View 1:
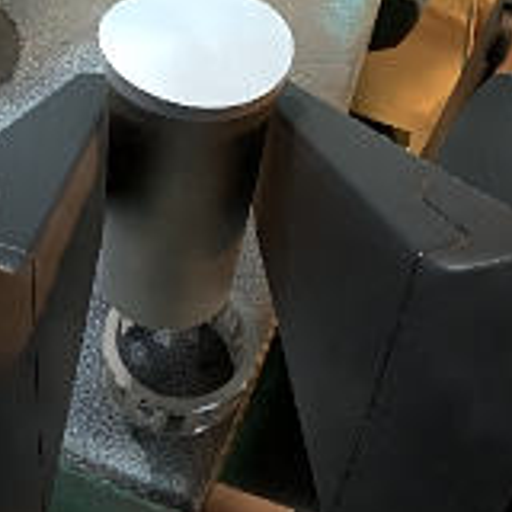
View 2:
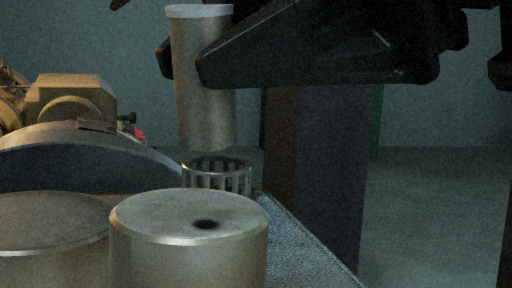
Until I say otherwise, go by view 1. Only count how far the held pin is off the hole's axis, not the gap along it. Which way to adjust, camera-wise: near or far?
Near.

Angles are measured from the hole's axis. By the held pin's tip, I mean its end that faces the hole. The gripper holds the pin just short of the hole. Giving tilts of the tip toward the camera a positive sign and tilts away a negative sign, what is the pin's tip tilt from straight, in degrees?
+7°

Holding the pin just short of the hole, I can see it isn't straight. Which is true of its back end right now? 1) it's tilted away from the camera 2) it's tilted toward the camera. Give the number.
1

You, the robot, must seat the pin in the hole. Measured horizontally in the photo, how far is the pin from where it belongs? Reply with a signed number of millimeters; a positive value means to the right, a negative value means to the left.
-4.5 mm

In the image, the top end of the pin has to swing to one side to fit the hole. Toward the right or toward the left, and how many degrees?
Toward the right, 2°

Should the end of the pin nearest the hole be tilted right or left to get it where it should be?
left

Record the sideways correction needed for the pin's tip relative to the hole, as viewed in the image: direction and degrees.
Left, 2°
